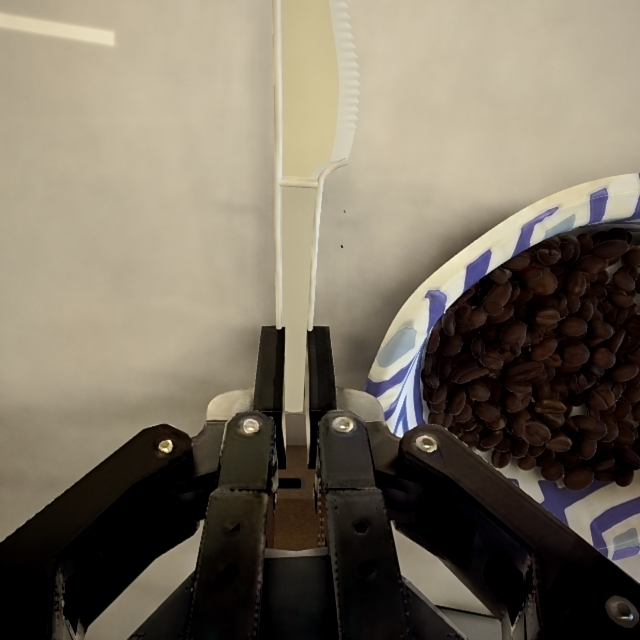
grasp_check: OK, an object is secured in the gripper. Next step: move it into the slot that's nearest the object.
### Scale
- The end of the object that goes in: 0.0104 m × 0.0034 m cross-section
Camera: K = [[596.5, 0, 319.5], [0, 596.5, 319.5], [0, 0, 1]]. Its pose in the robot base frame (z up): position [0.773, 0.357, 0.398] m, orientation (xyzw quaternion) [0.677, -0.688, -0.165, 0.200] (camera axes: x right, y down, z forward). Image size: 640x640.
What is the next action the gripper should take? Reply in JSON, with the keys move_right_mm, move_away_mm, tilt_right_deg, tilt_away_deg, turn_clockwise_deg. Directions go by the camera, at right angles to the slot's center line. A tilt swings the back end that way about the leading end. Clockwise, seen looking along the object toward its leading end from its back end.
{"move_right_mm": -1.6, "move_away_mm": 3.8, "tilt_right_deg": 1, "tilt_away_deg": 8, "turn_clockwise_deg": -6}
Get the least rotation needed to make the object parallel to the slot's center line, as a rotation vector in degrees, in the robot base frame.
[1, 8, -1]
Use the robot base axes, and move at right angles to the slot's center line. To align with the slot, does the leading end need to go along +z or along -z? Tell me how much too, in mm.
3.8 mm -z
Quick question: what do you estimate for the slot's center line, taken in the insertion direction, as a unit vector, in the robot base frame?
[-1.00, 0.06, 0.00]
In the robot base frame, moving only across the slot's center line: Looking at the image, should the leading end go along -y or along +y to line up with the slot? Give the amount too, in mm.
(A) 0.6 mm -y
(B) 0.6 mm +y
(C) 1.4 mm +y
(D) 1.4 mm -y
C
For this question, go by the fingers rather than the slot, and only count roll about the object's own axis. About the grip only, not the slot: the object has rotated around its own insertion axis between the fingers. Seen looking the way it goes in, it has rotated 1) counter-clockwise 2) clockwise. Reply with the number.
2
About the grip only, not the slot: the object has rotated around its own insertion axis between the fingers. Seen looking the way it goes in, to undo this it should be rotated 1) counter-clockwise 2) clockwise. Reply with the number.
1
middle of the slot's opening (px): (284, 483)
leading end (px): (292, 413)
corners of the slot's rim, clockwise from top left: (268, 478), (301, 478), (301, 488), (267, 488)
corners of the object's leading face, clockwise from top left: (278, 409), (307, 411), (307, 418), (277, 416)
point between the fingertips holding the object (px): (293, 352)
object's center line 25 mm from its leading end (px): (294, 356)
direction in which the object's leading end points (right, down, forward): [-0.04, 0.79, 0.61]
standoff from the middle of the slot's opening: 35.0 mm
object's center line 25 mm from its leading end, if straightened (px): (295, 349)
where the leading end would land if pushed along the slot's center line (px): (288, 491)
